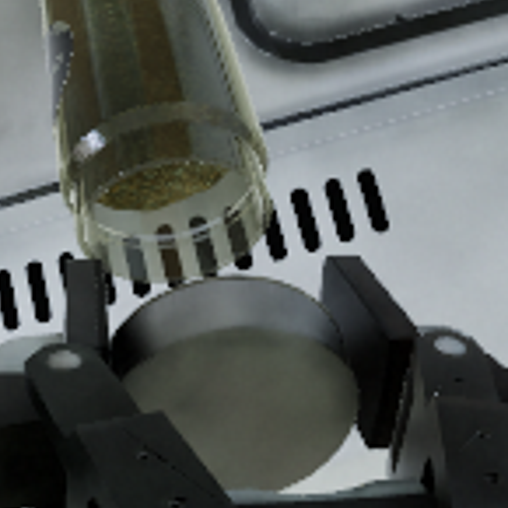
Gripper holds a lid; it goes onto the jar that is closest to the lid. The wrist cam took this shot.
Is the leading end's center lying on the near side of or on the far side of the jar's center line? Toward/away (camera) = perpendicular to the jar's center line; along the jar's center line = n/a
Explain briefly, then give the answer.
Leading end at [223, 372], jar at [174, 225]
Gap along the axis ≈ 32.7 mm
Pushed straight on, it lands at [195, 233]
Its miss has a component of 11.8 px to the far side
Scale that way ≈ 3.01 px/mm
Offset = 11.8 / 3.01 = 3.9 mm
So: Far side

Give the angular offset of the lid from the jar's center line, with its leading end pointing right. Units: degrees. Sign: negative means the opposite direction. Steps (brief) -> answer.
Leading end at [223, 372]
10 mm back along its center line: [230, 411]
If it were straight, that would be at [232, 421]
The difference has a component of 0.5 px left
At about 5.65 px/mm, that's 0.5 / 5.65 = 0.1 mm
Its rear end leans asin(0.1 / 10) = 1° that way, so its leading end points right
So: 1

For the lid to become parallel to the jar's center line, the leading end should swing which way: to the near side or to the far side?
Near side

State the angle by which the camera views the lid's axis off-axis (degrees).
44°

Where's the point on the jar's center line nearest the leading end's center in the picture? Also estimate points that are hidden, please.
[200, 366]
